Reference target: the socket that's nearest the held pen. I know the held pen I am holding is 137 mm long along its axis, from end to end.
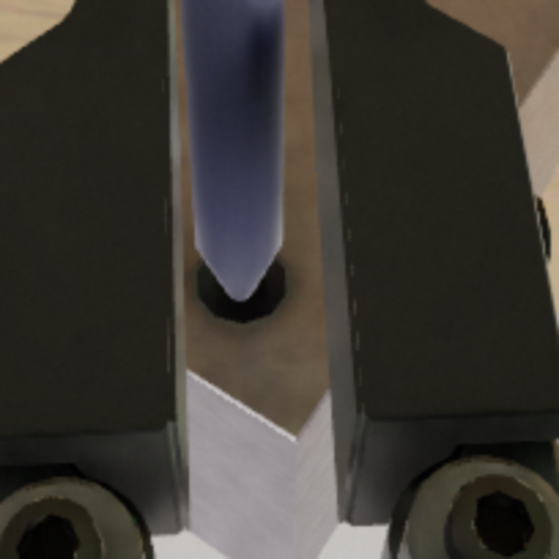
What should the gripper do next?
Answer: Move the held pen 5.5 mm further from the camera. Then push it straight in.
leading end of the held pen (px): (240, 290)
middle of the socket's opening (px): (241, 282)
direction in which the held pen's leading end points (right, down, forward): [0.02, 0.73, 0.68]
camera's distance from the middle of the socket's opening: 18.2 cm
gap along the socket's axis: 6.7 mm
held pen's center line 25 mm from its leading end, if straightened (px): (237, 171)
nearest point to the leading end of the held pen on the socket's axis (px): (241, 254)
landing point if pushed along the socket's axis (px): (240, 318)
